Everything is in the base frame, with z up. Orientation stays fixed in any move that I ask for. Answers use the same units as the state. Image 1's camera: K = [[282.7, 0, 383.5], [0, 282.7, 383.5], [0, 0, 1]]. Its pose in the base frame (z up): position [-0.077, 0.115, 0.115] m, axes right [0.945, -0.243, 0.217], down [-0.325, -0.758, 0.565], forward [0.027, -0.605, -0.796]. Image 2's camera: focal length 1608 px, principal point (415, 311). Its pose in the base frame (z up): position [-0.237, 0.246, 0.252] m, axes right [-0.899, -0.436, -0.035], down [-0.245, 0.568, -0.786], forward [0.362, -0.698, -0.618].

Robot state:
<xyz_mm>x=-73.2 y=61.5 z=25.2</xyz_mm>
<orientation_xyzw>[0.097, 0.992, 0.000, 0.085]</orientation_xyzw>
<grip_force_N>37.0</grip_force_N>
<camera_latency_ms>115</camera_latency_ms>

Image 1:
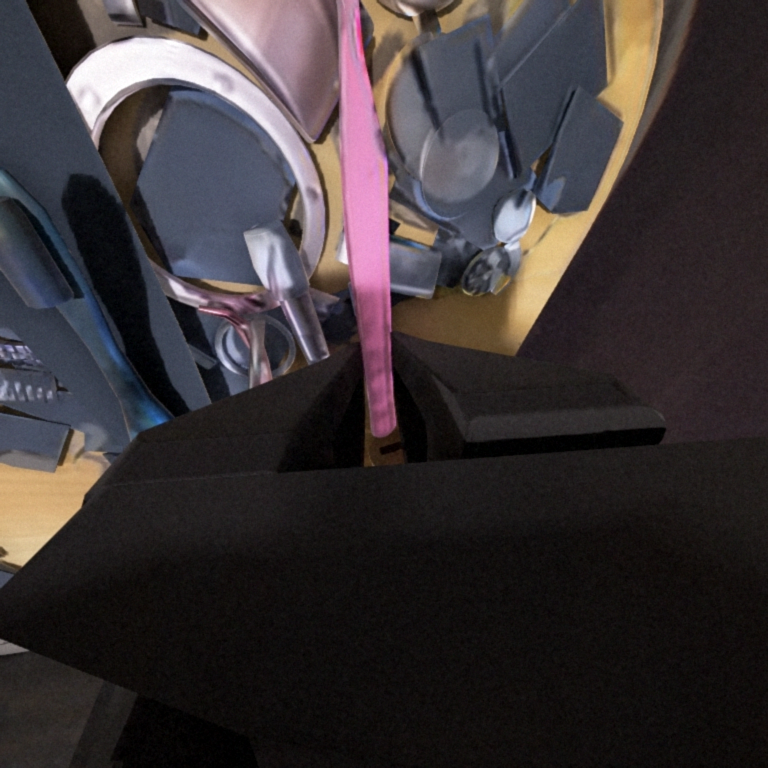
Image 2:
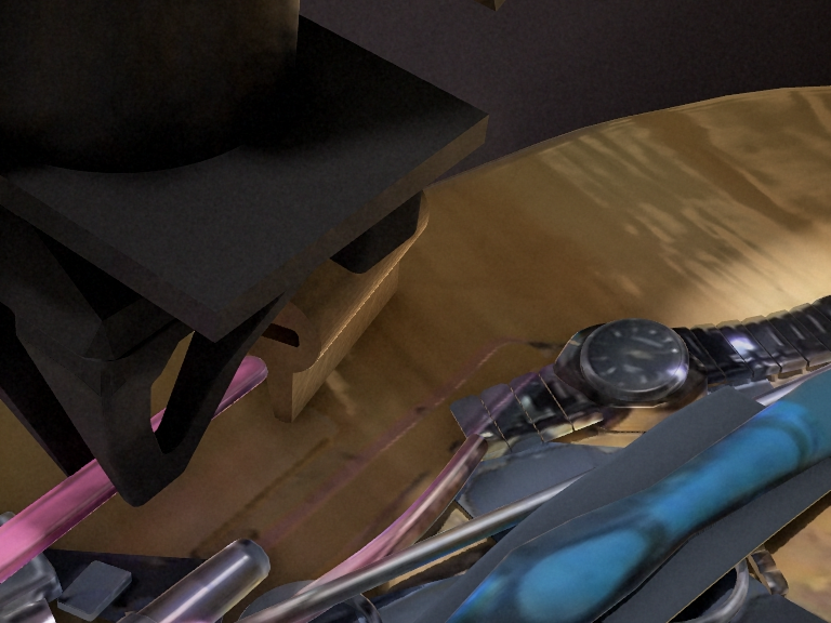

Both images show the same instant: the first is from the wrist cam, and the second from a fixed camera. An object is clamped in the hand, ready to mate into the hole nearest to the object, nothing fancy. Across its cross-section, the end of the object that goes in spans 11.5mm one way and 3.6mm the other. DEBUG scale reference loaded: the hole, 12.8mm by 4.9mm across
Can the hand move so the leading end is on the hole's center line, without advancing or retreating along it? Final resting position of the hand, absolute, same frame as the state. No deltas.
x=-71.4 y=61.5 z=25.4
